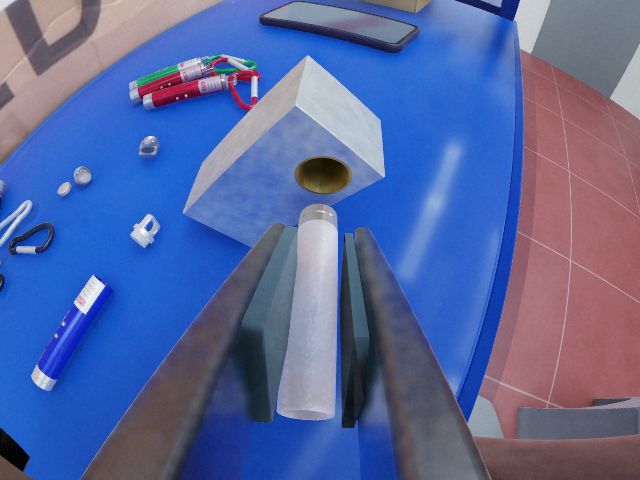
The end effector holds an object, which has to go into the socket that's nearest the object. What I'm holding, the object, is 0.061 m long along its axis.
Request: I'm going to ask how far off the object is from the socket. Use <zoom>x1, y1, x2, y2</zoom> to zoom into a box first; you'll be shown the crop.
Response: <zoom>210, 110, 520, 420</zoom>
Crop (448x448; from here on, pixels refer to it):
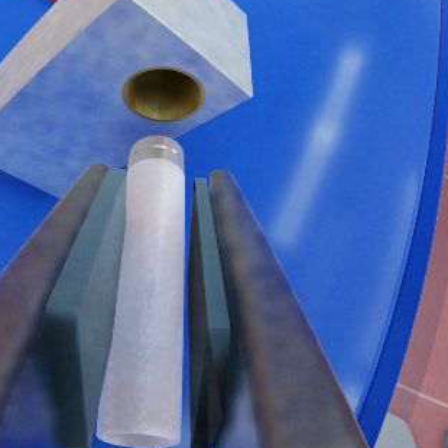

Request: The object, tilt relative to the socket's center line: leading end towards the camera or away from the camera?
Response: away

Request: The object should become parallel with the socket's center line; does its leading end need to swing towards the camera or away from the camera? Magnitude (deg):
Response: 12° towards

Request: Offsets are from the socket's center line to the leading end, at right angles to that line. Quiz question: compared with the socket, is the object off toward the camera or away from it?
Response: Away from it

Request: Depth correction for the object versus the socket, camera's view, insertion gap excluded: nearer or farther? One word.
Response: nearer

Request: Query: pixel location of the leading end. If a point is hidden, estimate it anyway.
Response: (157, 151)

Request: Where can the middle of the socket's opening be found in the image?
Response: (163, 96)

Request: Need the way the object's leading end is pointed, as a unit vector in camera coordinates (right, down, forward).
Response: [0.07, -0.73, 0.68]

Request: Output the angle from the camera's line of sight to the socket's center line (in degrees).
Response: 48

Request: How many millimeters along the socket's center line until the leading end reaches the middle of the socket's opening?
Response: 7.5 mm

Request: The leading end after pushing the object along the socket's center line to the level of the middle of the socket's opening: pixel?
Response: (159, 125)
